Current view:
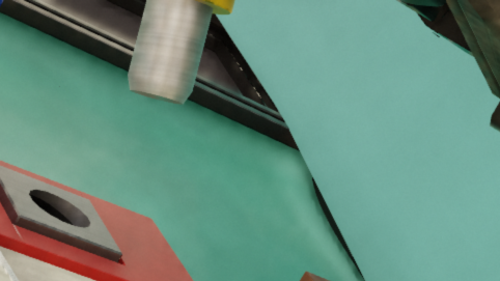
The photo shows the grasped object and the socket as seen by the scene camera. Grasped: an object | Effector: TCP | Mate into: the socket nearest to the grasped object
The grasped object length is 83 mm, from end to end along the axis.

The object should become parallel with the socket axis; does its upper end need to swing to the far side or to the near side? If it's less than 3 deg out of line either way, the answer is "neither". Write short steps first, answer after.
If it were straight, the object would be seen about 77° from end-on
It's seen about 94° from end-on
Its upper end leans 94 - 77 = 17° to the far side, so its bottom points to the near side
Final answer: near side
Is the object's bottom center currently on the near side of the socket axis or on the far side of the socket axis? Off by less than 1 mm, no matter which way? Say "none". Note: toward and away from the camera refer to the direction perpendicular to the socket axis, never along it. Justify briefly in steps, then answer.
Bottom at x=156, y=97, socket at x=59, y=208
Gap along the axis ≈ 32.8 mm
Pushed straight in, it lands at x=82, y=226
Its miss has a component of 4.8 px to the near side
Scale that way ≈ 1.39 px/mm
Offset = 4.8 / 1.39 = 3.5 mm
Final answer: near side
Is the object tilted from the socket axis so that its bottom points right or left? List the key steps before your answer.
Bottom at x=156, y=97
20 mm back along its center line: x=179, y=5
If it were straight, that would be at x=203, y=16
The difference has a component of 25.3 px left
At about 4.8 px/mm, that's 25.3 / 4.8 = 5.3 mm
Its upper end leans asin(5.3 / 20) = 15° that way, so its bottom points right
Final answer: right
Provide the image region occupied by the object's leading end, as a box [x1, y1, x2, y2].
[127, 89, 185, 105]
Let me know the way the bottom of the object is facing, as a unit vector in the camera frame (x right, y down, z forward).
[-0.24, 0.97, -0.03]
